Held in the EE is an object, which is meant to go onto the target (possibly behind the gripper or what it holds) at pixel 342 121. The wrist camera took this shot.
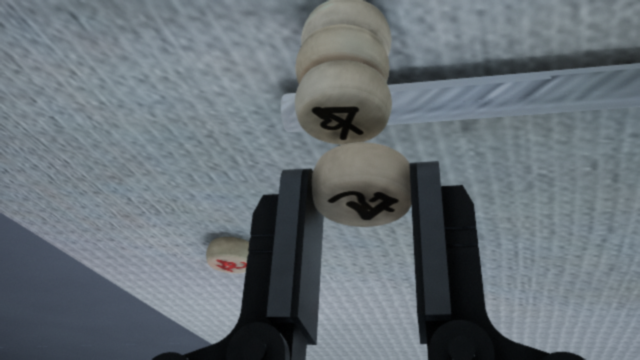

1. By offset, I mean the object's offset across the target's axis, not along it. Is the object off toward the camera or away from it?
away

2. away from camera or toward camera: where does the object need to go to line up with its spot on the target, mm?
toward camera, 1.6 mm

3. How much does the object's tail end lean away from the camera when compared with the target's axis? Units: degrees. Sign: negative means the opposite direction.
-1.1
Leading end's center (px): (363, 167)
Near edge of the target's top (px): (342, 92)
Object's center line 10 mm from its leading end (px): (362, 202)
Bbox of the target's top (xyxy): [297, 92, 387, 147]
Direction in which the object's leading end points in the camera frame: [0.05, -0.85, 0.53]
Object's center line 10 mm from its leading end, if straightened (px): (361, 202)
